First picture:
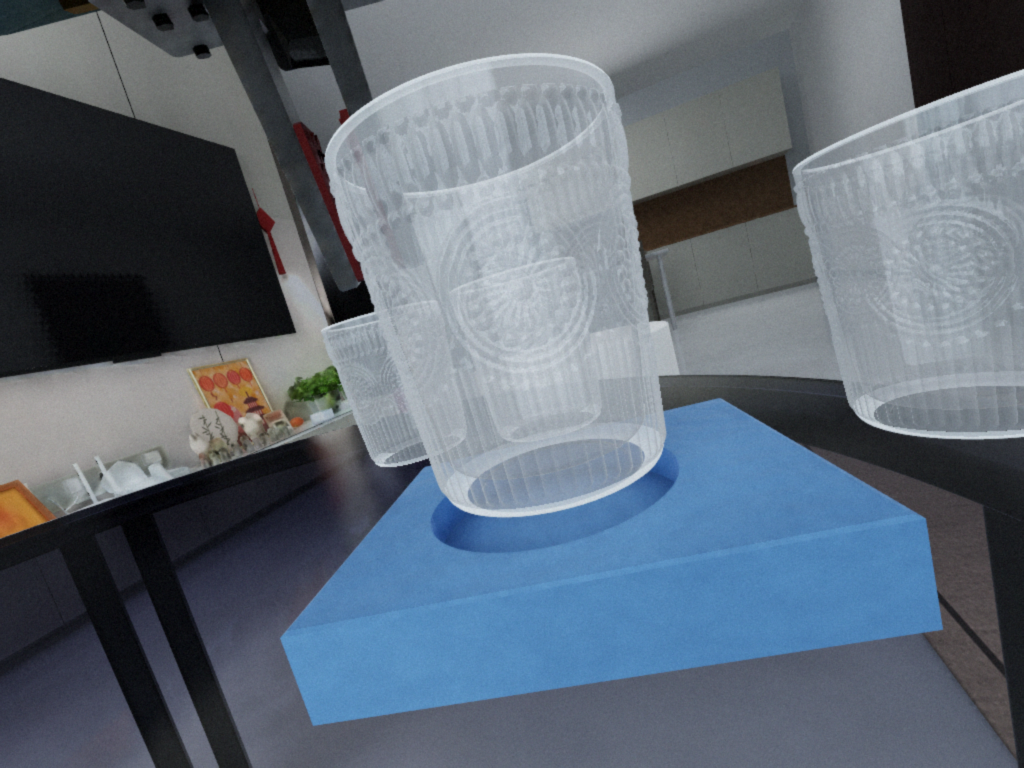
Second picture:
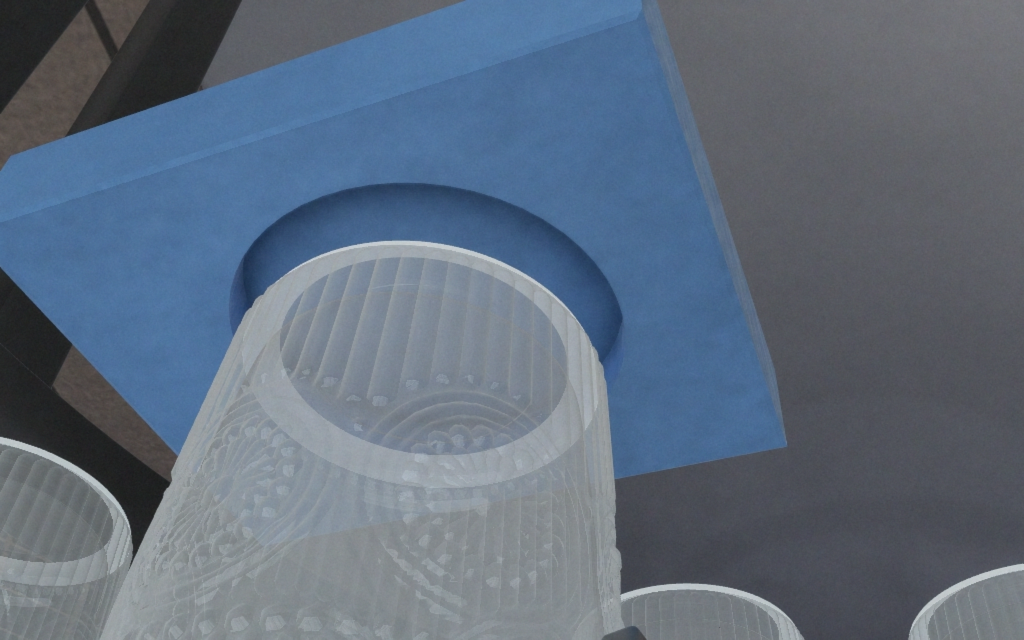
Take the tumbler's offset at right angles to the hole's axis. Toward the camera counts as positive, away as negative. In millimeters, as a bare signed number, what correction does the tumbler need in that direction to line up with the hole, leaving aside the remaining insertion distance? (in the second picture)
3.5
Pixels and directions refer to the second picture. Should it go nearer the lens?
Yes
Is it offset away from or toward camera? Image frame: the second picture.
Away
